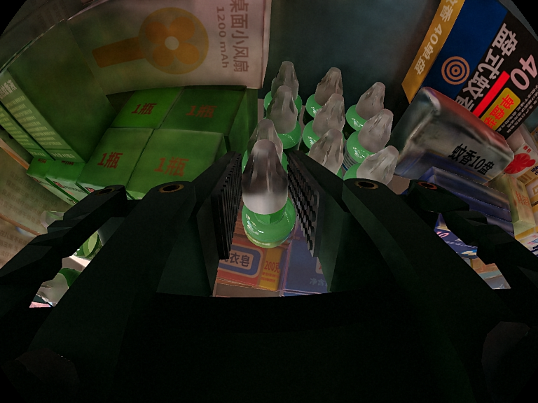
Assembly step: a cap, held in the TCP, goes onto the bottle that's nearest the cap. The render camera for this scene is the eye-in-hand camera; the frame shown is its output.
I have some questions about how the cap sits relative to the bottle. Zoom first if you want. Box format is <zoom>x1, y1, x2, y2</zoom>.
<zoom>220, 120, 320, 220</zoom>
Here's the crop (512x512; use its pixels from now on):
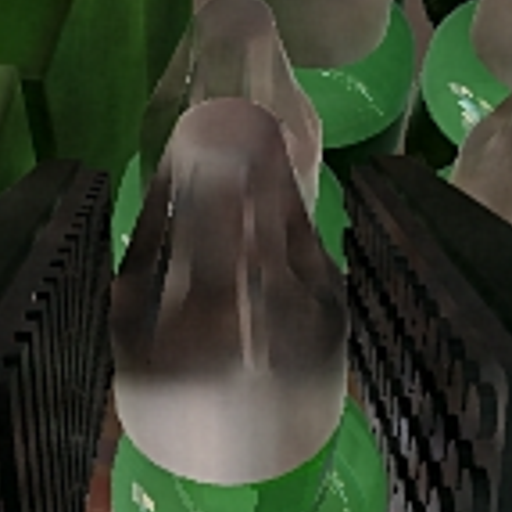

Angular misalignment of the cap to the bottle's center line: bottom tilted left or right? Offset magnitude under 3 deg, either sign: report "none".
none

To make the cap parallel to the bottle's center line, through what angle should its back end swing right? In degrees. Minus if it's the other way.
2

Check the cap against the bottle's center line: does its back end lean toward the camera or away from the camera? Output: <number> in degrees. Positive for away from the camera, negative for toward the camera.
13

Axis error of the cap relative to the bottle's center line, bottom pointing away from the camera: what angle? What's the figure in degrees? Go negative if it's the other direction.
-13

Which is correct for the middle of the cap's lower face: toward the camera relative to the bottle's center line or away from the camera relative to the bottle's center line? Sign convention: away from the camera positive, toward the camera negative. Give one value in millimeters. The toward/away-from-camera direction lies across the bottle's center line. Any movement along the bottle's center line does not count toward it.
-0.3
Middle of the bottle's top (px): (258, 407)
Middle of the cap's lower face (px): (230, 389)
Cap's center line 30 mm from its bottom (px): (229, 197)
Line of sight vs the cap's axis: 38 deg
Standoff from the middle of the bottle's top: 5.2 mm
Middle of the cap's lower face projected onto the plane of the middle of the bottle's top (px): (229, 408)
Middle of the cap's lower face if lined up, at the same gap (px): (260, 389)
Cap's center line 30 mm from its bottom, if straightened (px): (236, 251)
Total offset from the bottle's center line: 3.5 mm
